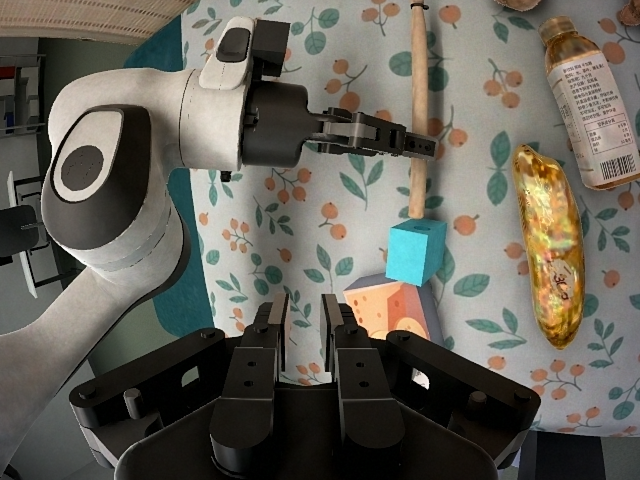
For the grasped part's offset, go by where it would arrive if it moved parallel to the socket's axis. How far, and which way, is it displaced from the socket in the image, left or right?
7.3 mm left
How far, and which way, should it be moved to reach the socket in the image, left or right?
7.3 mm right
